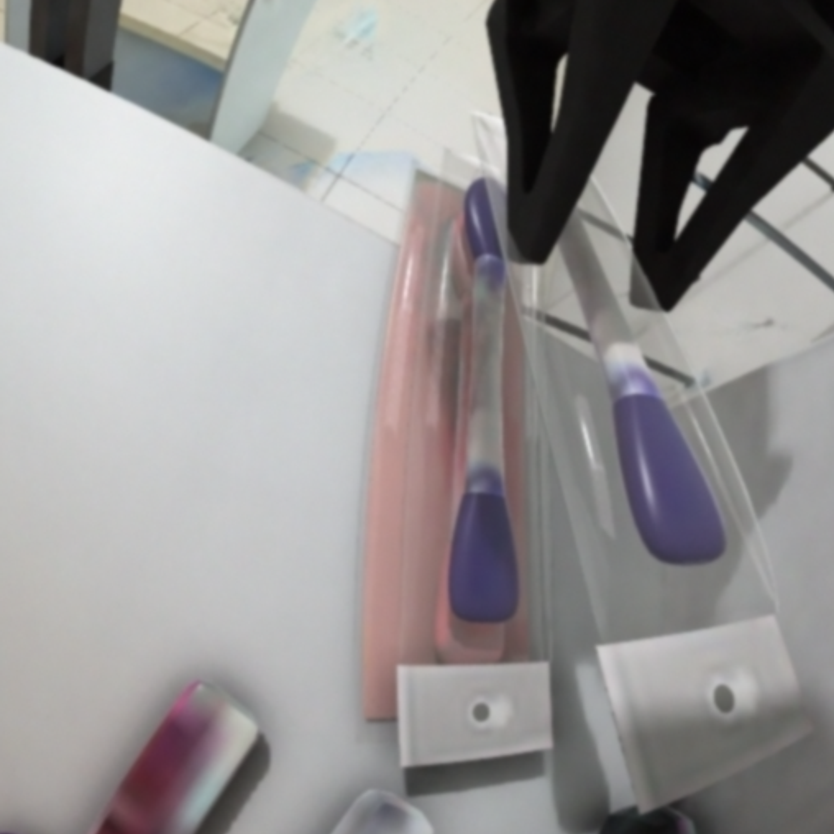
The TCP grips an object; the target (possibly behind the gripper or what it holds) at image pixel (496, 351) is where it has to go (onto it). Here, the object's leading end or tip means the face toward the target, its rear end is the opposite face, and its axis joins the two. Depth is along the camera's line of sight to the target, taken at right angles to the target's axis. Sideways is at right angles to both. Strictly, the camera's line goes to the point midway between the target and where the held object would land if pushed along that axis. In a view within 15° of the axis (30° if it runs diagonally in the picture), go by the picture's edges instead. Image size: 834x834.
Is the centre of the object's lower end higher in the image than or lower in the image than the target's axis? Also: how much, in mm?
lower, 8.6 mm
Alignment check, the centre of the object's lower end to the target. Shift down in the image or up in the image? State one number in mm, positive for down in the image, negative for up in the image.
-8.6
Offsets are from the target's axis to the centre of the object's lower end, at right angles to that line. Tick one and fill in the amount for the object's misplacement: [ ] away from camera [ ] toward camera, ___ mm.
Toward camera, 6.2 mm
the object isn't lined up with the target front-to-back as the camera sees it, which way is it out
forward, toward the camera
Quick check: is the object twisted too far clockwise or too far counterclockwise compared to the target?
counterclockwise
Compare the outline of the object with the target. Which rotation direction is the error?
Counterclockwise
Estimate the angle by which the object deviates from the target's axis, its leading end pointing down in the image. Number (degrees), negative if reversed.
14
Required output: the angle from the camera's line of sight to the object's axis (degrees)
61°
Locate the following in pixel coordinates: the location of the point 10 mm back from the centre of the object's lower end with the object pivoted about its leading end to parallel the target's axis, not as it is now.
[619, 305]
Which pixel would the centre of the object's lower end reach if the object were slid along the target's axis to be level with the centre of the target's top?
[501, 385]
